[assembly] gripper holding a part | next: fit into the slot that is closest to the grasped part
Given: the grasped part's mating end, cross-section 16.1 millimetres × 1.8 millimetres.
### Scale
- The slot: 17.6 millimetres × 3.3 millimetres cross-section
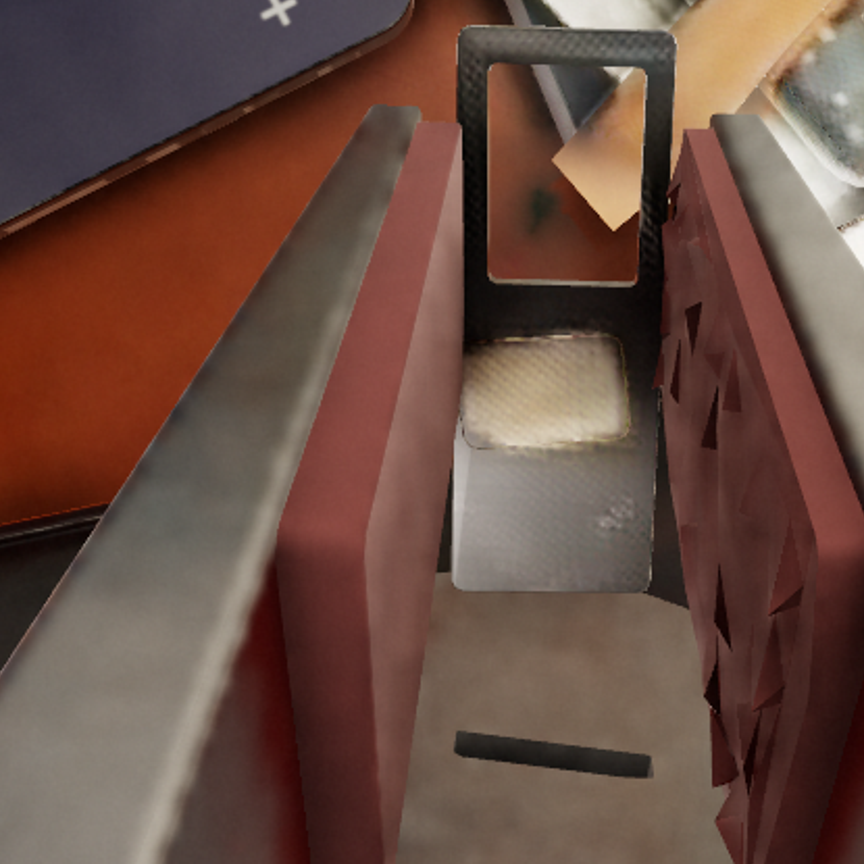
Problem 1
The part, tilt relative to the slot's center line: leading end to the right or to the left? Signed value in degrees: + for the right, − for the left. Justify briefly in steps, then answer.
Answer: Leading end at [550, 591]
30 mm back along its center line: [557, 227]
If it were straight, that would be at [600, 231]
The difference has a component of 42.9 px to the left
At about 13.33 px/mm, that's 42.9 / 13.33 = 3.2 mm
Its tail end leans asin(3.2 / 30) = 6° that way, so its leading end points to the right
Answer: +6
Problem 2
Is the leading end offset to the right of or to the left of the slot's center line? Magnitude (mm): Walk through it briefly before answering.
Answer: Leading end at [550, 591], slot at [553, 755]
Gap along the axis ≈ 17.8 mm
Pushed straight in, it lands at [523, 779]
Its miss has a component of 26.2 px to the left
Scale that way ≈ 11.6 px/mm
Offset = 26.2 / 11.6 = 2.3 mm
Answer: left, 2.3 mm
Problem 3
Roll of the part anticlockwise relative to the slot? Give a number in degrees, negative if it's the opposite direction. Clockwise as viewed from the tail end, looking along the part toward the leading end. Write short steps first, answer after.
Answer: Across its leading end, its midline runs from [452, 586] to [649, 595]
Matched to the slot, that would run from [451, 588] to [649, 594]
So it's rolled about 2° clockwise
Answer: -2
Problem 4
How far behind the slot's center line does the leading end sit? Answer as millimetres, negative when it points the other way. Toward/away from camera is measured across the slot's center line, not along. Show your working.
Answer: Leading end at [550, 591], slot at [553, 755]
Gap along the axis ≈ 17.8 mm
Pushed straight in, it lands at [523, 779]
Its miss has a component of 29.1 px toward the viewer
Scale that way ≈ 7.87 px/mm
Offset = 29.1 / 7.87 = 3.7 mm
Answer: -3.7
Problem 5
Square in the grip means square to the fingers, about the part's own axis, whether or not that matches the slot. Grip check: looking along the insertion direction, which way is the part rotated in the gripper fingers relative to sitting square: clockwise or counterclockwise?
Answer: Clockwise
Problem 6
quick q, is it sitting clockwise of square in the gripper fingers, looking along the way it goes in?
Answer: yes
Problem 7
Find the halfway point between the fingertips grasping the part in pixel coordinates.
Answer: [559, 256]
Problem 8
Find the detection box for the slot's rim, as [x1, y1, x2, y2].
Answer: [453, 731, 653, 777]
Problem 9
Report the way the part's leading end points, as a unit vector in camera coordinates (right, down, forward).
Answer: [-0.01, 0.98, 0.22]
